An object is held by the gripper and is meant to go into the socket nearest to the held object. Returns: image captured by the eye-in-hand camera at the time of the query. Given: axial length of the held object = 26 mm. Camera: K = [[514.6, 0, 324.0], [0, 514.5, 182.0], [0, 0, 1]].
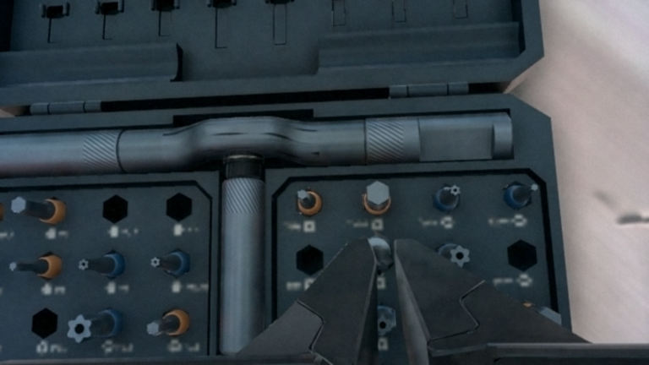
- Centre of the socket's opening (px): [379, 258]
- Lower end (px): [373, 245]
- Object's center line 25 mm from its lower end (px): [382, 266]
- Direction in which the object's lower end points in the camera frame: [0.02, -0.04, 1.00]
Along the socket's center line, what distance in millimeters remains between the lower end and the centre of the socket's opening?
Unclear from nearly end-on: roughly 5 to 19 mm. A look from the side would help.
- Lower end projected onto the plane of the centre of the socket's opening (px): [372, 247]
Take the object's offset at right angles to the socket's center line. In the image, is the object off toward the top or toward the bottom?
Top
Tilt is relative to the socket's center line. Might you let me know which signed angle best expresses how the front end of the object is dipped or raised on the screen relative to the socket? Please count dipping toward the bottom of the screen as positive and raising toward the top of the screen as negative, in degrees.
-12°
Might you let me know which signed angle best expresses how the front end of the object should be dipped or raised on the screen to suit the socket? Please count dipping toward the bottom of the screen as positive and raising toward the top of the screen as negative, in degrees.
+12°
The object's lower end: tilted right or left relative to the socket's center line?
Left
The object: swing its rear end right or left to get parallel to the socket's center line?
Left
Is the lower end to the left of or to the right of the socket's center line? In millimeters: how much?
Left, 1.6 mm
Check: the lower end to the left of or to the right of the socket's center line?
Left
